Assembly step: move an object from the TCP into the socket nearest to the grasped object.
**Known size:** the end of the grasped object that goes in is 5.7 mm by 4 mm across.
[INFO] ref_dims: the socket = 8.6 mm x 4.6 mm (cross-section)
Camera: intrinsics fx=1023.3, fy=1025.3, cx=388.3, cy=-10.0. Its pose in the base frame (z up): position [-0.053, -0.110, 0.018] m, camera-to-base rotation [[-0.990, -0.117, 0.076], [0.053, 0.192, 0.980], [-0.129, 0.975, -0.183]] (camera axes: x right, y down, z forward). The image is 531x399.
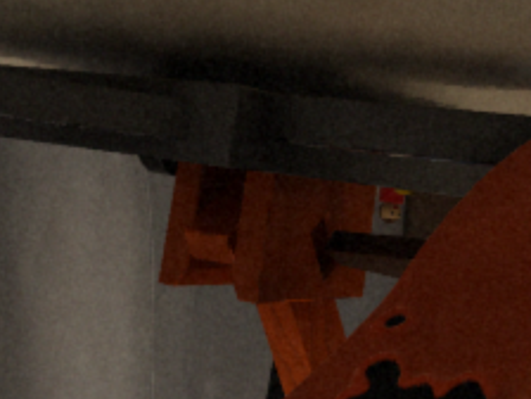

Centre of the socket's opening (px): (325, 247)
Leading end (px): (337, 247)
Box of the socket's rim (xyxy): [312, 216, 338, 277]
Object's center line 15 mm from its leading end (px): (392, 256)
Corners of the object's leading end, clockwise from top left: (334, 229), (352, 246), (340, 266), (321, 249)
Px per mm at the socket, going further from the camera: 3.2
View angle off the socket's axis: 58 degrees
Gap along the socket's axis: 2.2 mm
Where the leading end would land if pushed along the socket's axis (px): (326, 245)
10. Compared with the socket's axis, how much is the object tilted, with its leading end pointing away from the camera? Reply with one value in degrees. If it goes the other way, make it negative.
23
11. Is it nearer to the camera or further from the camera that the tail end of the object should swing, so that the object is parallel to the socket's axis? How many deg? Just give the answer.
Further, 23 degrees
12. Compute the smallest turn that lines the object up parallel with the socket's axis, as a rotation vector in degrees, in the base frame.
[0, 1, -23]
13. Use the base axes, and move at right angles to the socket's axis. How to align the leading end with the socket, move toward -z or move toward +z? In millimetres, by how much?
+z, 0.2 mm
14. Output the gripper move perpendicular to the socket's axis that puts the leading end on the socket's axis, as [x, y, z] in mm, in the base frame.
[0.1, -0.2, 0.2]
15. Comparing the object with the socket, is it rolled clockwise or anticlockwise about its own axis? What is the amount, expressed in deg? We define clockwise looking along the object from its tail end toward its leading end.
Unclear from this view: somewhere between 3 degrees anticlockwise and 34 degrees anticlockwise. I'd look again from closer, or from another side.
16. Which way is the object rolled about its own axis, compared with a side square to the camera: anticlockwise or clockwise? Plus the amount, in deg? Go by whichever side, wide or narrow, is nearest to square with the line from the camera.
Can't tell exactly from this view: probably between 40 degrees clockwise and 9 degrees clockwise. I'd look again from closer, or from another side.
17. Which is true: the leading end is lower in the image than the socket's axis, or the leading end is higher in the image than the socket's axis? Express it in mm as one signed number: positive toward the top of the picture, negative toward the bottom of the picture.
0.2
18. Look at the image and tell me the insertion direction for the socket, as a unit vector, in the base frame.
[0.90, 0.45, 0.02]
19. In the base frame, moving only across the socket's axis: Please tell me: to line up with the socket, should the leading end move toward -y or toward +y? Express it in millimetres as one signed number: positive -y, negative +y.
0.2
